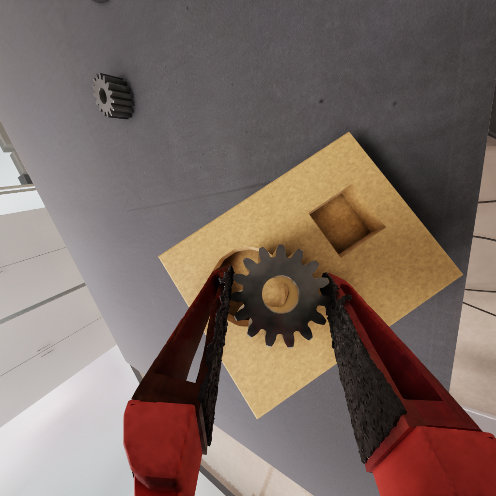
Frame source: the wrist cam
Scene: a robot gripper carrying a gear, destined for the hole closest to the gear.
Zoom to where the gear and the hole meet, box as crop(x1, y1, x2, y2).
crop(170, 180, 370, 380)
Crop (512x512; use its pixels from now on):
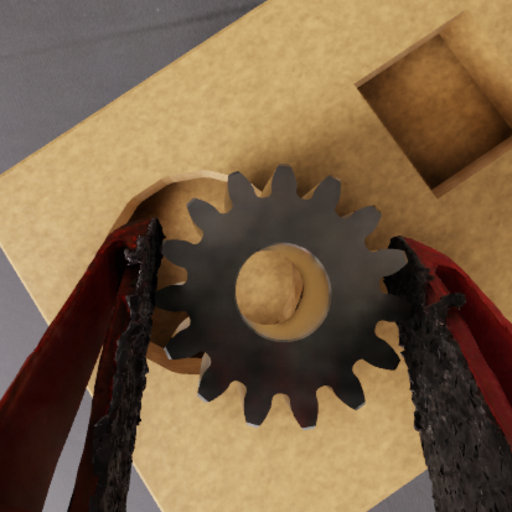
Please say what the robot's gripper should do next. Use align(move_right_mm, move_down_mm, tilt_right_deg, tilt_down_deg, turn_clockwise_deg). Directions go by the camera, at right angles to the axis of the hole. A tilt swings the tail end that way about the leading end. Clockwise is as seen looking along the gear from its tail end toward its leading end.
align(-13.9, -2.9, -1, 4, 0)
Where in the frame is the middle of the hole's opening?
(201, 271)
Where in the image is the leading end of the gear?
(266, 287)
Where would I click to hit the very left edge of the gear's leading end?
(165, 287)
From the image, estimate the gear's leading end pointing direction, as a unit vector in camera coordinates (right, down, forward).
[0.02, 0.19, 0.98]
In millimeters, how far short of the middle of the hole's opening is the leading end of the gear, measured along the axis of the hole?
Hard to tell from nearly end-on: about 0 to 9 mm. A side view would settle it.
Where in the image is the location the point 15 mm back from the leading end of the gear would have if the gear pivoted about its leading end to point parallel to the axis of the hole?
(274, 295)
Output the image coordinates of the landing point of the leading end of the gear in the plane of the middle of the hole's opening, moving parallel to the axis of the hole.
(264, 284)
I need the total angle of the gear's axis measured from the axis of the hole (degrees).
4.2
